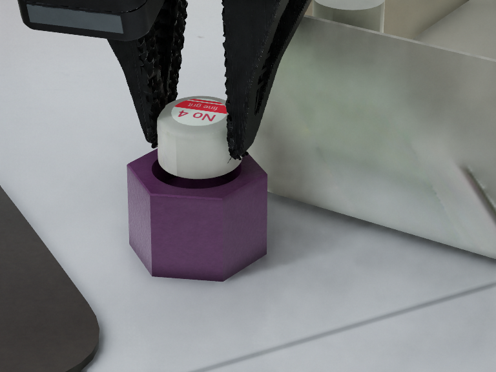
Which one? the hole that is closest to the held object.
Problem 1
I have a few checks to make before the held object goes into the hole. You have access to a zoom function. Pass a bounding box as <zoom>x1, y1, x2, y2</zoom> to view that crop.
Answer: <zoom>130, 50, 320, 240</zoom>
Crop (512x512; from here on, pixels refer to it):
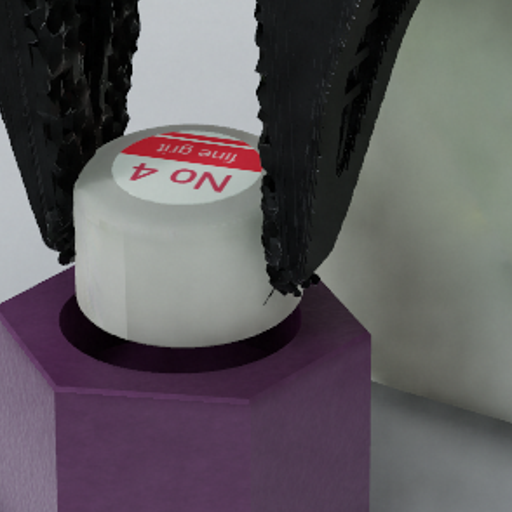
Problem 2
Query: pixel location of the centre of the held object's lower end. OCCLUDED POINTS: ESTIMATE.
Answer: [189, 290]
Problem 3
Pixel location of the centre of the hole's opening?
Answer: [180, 318]
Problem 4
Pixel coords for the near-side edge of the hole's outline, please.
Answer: [181, 373]
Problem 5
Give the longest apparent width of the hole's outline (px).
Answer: 243 px
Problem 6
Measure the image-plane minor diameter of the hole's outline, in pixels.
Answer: 108 px
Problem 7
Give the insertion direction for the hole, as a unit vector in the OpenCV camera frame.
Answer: [0.00, 0.89, 0.46]
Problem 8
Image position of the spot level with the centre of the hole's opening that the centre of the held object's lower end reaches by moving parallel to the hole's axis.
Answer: [190, 307]
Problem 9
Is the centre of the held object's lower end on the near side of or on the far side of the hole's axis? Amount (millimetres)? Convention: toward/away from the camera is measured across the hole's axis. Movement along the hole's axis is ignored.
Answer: Far side, 3.2 mm
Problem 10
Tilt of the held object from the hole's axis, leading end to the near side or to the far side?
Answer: Far side
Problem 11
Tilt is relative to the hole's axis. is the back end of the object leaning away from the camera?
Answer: no
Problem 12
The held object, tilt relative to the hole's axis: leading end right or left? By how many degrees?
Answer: Right, 1°
